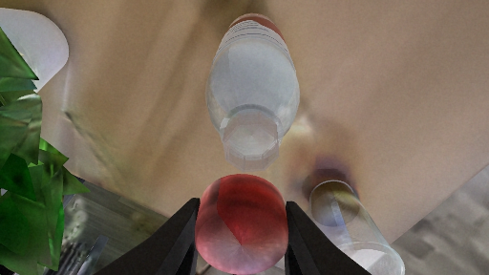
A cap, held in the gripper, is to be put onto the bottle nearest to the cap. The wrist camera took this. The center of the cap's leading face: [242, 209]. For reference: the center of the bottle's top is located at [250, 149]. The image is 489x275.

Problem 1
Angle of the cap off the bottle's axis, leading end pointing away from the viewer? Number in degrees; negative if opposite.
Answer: 1
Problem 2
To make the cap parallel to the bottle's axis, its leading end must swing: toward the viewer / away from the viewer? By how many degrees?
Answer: Toward, 1°
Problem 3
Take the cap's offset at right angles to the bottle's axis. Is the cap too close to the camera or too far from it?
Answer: Too far
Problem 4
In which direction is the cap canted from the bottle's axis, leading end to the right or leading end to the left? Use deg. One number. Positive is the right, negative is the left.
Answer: -1
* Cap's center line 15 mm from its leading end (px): [241, 239]
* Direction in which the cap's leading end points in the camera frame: [0.02, -0.48, 0.88]
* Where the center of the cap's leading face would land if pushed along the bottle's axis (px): [244, 159]
